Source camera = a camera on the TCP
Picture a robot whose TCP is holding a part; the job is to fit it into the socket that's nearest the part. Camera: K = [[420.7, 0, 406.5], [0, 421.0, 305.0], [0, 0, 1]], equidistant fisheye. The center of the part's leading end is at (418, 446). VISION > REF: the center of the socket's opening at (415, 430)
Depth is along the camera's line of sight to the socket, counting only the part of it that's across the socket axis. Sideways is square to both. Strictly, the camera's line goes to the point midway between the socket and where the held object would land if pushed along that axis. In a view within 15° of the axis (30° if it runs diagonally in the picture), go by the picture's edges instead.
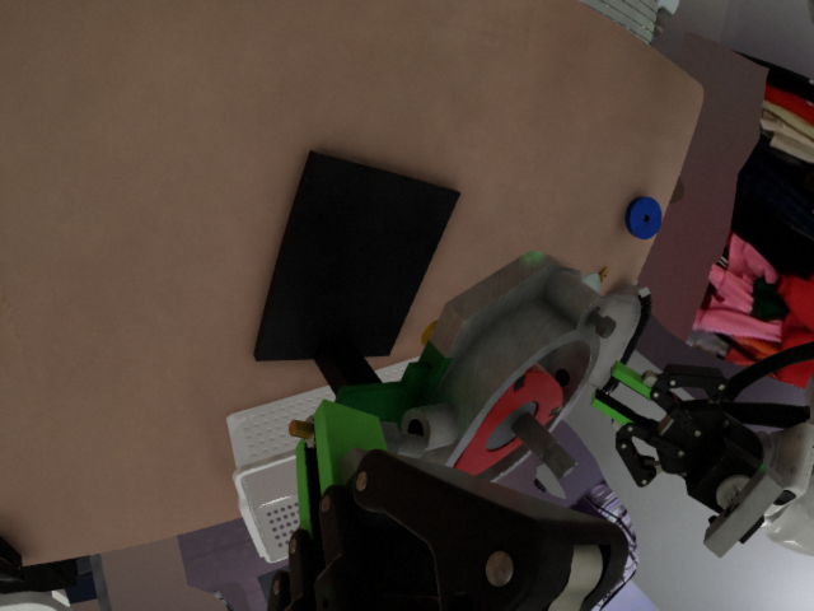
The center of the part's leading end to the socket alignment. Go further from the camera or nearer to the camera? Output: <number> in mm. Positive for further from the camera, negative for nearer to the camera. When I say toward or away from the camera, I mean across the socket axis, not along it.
+5.2
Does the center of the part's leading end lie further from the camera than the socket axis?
No
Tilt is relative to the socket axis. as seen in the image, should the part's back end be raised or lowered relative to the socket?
it should be lowered.
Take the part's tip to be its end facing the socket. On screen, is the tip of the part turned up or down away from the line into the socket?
down
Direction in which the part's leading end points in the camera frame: [0.77, 0.30, 0.57]
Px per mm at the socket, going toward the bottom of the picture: 2.2
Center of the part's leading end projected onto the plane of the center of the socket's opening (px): (426, 445)
